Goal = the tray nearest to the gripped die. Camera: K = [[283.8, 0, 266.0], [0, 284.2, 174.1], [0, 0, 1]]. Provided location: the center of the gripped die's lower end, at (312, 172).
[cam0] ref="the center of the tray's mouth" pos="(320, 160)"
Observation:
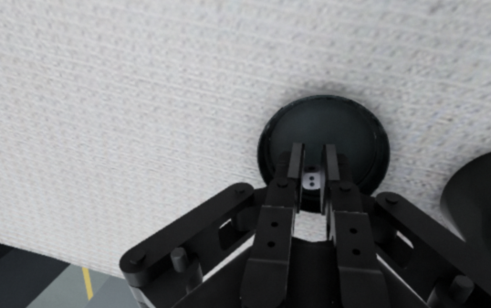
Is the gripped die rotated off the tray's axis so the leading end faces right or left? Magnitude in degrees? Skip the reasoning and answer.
Left, 1 degree

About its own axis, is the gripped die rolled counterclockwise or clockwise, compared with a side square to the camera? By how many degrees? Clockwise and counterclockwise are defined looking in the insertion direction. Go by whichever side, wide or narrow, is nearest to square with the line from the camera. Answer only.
Counterclockwise, 4 degrees
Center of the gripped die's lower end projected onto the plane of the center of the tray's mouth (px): (312, 169)

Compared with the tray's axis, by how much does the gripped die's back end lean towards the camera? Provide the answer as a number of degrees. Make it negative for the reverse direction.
0
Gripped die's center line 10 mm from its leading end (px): (312, 180)
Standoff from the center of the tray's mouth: 4 mm

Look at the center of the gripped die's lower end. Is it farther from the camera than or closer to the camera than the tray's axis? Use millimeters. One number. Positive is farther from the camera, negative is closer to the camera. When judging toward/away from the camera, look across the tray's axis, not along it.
+6
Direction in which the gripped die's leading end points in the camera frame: [0.15, -0.48, 0.86]
